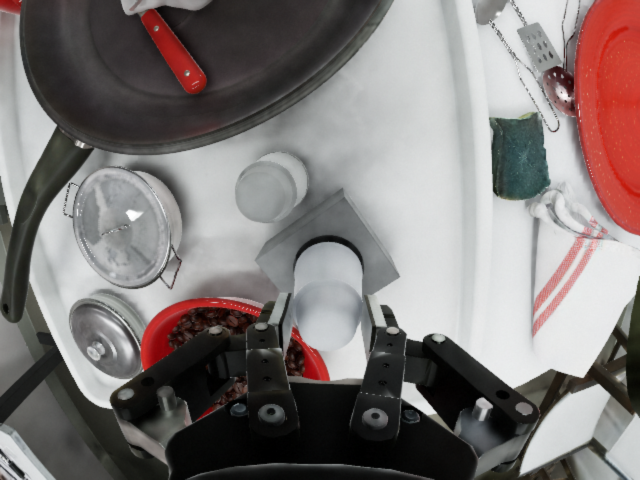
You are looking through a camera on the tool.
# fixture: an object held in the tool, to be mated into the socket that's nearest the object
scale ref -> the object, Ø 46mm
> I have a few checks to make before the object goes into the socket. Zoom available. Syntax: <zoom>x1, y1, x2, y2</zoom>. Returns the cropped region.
<zoom>230, 220, 410, 400</zoom>
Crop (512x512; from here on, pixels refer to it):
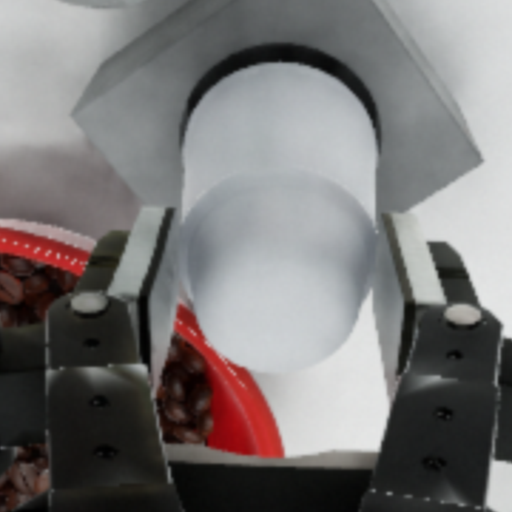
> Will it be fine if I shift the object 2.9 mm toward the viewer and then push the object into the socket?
Yes. It's already straight, so go ahead.
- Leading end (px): (279, 152)
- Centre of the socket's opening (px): (280, 140)
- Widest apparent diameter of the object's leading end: 192 px
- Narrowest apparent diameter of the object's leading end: 174 px
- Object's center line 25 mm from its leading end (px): (279, 199)
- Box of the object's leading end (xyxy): [184, 61, 375, 236]
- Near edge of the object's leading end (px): (283, 61)
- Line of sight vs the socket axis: 23°
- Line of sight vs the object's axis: 24°
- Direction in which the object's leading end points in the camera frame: [0.03, -0.31, 0.95]
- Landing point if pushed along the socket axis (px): (280, 151)
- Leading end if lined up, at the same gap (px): (280, 141)
